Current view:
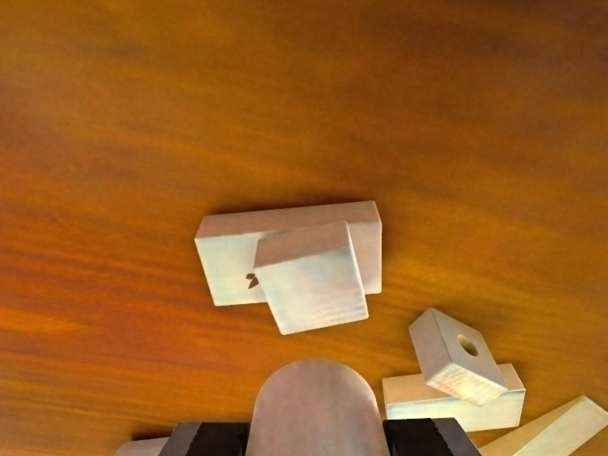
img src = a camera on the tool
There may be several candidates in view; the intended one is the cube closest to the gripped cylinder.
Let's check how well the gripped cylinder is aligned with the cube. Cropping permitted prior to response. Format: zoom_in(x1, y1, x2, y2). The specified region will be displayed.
zoom_in(130, 116, 470, 456)
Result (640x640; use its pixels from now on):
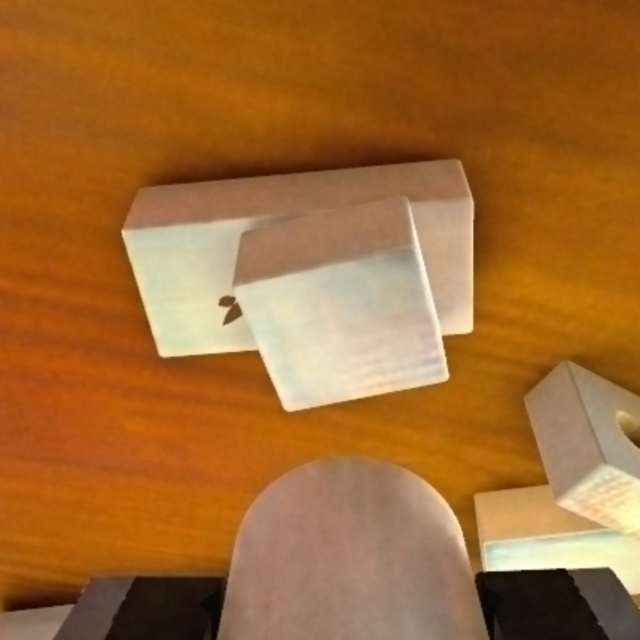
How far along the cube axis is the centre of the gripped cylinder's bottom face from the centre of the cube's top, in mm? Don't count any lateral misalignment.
35.6 mm
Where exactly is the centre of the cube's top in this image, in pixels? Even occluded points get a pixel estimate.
[345, 336]
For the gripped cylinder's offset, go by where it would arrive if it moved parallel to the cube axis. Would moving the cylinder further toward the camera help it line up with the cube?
Yes
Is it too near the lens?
No
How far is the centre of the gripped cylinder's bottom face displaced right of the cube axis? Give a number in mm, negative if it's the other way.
-0.4
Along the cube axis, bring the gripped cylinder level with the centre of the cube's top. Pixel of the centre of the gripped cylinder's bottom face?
[343, 358]
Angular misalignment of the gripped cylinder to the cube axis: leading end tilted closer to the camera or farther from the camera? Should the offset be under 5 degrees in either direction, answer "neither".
farther
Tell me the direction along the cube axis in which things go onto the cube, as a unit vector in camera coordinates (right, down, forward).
[0.00, -0.54, 0.84]
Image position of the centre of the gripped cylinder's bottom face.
[349, 558]
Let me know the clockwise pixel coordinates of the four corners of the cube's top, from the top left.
[228, 285], [416, 244], [451, 382], [284, 415]
